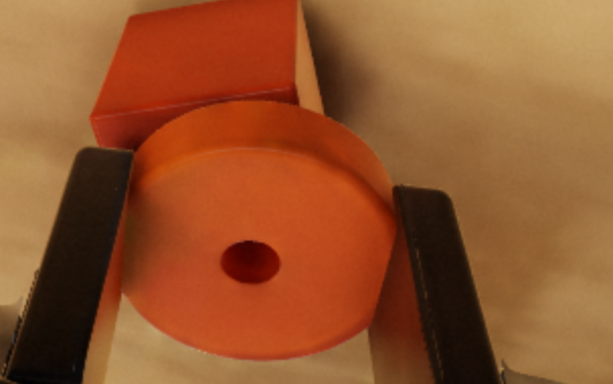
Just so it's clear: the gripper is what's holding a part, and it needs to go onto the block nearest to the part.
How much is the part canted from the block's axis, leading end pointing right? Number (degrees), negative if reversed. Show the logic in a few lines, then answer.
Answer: Leading end at (256, 210)
10 mm back along its center line: (254, 264)
If it were straight, that would be at (252, 259)
The difference has a component of 1.7 px right
At about 8.05 px/mm, that's 1.7 / 8.05 = 0.2 mm
Its tail end leans asin(0.2 / 10) = 1° that way, so its leading end points left
=> -1
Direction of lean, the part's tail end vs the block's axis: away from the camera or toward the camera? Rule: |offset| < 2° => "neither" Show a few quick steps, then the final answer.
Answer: If it were straight, the part would be seen about 37° from end-on
It's seen about 41° from end-on
Its tail end leans 41 - 37 = 4° away from the camera, so its leading end points toward the camera
=> Away
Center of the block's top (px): (216, 203)
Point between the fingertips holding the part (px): (254, 217)
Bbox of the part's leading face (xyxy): [119, 97, 396, 308]
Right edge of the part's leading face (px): (395, 223)
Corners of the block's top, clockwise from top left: (84, 117), (295, 82), (340, 283), (149, 306)
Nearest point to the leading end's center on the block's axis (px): (215, 211)
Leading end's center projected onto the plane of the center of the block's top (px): (256, 203)
